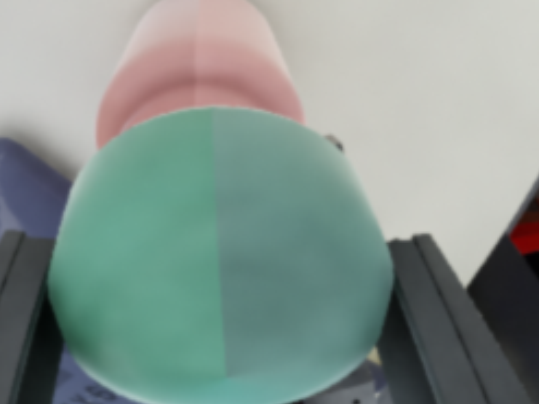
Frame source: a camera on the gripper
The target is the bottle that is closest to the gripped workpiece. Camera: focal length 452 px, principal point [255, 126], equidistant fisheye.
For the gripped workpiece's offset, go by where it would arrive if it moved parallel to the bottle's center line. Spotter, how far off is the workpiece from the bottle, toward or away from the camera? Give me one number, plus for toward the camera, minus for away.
+8.6 mm
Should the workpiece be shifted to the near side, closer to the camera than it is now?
No
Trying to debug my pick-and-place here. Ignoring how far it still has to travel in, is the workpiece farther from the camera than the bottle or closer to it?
Closer
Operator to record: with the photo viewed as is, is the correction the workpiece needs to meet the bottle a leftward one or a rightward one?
Leftward
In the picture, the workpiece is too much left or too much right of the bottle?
Too much right
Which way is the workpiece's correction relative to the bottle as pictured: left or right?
Left
